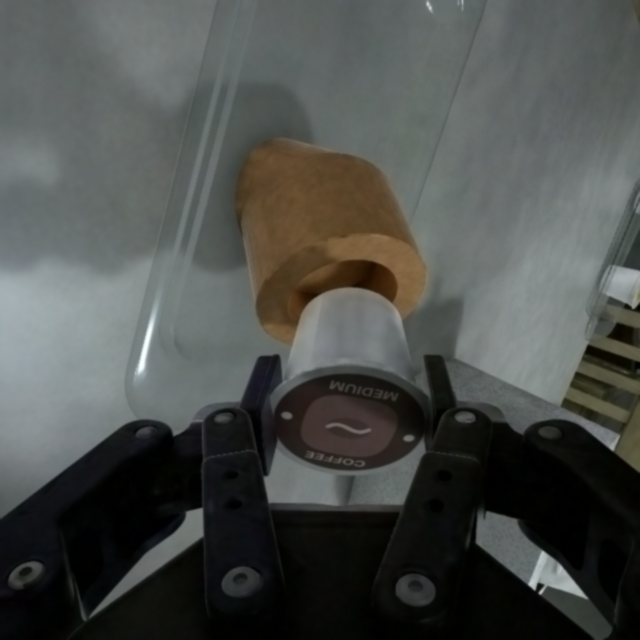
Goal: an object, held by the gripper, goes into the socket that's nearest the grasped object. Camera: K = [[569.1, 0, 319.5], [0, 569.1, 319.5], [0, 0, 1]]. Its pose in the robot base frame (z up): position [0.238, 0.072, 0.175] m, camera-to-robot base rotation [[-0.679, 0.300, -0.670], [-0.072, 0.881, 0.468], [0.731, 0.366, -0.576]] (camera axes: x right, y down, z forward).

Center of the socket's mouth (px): (343,299)
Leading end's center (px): (350,327)
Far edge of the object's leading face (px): (358,363)
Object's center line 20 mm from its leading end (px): (349,368)
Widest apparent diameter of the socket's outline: 113 px
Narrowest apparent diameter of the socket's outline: 69 px
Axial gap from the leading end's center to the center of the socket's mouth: 13.1 mm
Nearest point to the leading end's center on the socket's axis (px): (351,327)
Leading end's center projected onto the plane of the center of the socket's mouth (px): (341,299)
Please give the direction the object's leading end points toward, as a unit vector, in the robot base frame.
[-0.74, -0.23, -0.64]
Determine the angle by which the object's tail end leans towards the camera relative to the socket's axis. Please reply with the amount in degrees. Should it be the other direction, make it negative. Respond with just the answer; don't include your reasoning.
15
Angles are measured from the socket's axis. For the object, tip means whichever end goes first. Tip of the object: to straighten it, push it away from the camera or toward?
Toward
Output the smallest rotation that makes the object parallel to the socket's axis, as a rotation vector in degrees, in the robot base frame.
[-4, -15, 10]
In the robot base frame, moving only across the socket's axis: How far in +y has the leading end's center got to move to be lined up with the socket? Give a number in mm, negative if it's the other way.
0.1
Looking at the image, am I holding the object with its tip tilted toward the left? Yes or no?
No
